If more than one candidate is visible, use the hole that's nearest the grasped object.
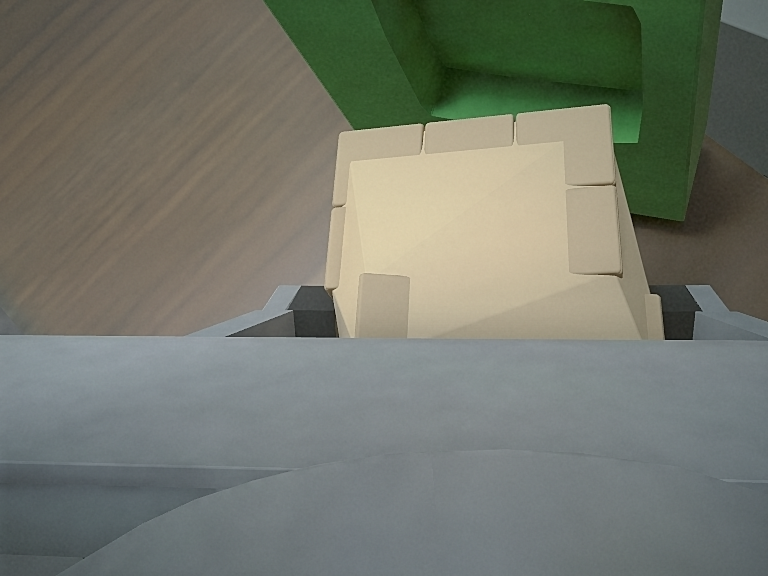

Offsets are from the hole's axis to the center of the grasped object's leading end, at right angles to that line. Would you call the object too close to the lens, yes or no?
No

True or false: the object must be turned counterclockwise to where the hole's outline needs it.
True

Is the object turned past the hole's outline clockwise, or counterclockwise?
clockwise

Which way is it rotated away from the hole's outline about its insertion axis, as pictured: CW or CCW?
CW

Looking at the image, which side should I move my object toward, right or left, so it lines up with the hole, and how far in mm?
Left, 2.0 mm

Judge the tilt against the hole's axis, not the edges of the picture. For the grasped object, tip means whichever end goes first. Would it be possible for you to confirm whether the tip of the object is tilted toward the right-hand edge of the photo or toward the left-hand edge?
It is tilted toward the left-hand edge.

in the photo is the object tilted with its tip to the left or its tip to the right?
left

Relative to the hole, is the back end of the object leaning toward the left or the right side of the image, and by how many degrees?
Toward the right side, 14 degrees

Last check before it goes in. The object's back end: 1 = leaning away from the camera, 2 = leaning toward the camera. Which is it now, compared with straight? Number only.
2

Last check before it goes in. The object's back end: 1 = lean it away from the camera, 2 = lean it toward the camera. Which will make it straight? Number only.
1
